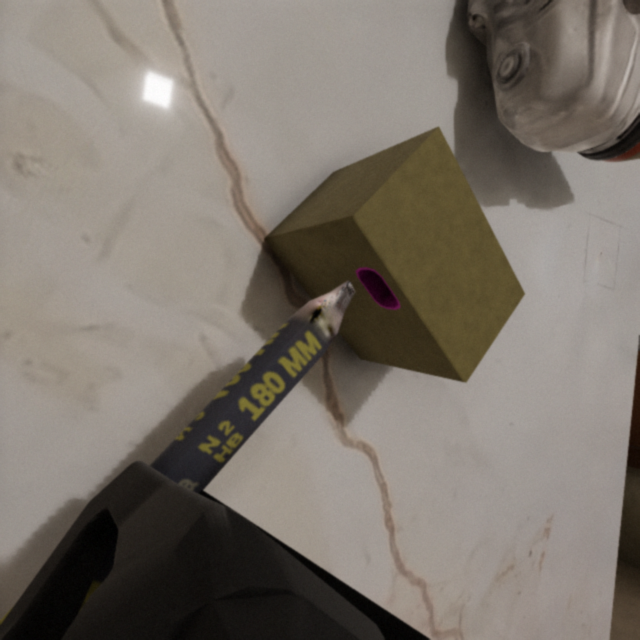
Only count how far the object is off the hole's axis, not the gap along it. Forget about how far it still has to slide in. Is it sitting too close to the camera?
Yes
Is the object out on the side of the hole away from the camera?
No
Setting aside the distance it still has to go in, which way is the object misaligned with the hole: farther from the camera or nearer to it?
Nearer
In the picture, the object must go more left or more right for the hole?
More right
